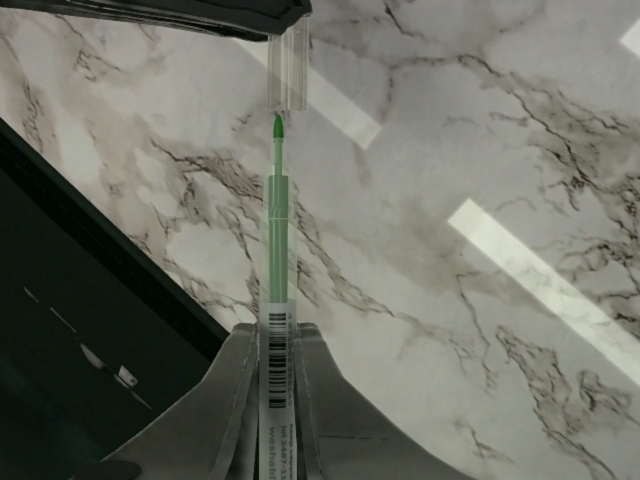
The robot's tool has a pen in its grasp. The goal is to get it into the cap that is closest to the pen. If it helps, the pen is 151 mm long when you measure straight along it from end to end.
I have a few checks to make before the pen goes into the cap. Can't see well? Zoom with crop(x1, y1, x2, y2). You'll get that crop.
crop(200, 80, 340, 220)
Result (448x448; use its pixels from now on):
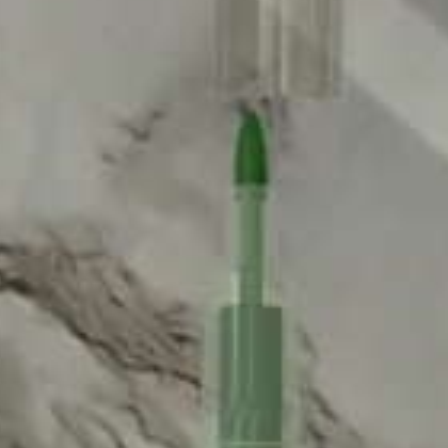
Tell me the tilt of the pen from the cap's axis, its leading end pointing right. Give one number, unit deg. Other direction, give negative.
-0.8
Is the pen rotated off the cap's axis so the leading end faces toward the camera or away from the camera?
Away
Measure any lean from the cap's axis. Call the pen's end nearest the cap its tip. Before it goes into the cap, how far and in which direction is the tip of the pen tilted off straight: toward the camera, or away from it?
10.5° away from the camera
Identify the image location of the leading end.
(251, 109)
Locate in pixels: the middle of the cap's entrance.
(277, 97)
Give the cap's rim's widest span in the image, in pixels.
108 px
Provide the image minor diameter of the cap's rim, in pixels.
2 px
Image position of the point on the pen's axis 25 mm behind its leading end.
(250, 419)
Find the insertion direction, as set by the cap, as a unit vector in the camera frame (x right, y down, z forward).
[0.03, -0.98, -0.21]
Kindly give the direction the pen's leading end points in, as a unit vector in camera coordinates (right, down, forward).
[0.00, -1.00, -0.03]
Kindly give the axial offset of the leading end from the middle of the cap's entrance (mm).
1 mm
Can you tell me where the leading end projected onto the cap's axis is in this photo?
(277, 110)
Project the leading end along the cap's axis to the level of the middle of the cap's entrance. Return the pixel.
(251, 96)
